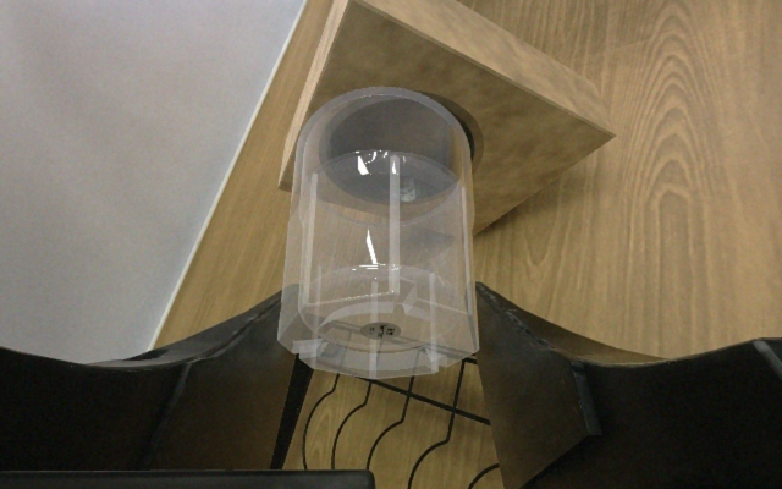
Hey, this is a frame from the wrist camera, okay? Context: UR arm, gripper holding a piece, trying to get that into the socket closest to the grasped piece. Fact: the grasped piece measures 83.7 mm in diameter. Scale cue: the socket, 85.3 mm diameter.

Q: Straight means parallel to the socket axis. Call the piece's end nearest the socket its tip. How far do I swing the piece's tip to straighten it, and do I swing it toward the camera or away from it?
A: 11°, toward the camera
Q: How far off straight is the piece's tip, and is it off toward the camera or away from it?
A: 11°, away from the camera
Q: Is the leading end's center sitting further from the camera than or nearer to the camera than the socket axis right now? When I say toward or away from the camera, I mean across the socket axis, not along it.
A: Nearer
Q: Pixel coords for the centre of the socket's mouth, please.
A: [400, 159]
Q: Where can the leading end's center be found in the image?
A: [383, 170]
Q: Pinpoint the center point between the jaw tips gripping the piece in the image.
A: [384, 280]
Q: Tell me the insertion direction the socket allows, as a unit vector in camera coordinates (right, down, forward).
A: [-0.01, -0.88, 0.47]
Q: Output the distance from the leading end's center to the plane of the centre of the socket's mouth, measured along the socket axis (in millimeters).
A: 29 mm
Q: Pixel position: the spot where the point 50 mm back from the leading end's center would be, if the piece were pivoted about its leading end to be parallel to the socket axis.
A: [383, 262]
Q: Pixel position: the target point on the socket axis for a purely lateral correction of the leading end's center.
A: [402, 199]
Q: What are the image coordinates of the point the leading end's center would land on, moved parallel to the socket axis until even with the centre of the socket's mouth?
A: [383, 127]
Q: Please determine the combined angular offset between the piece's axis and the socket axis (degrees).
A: 11 degrees
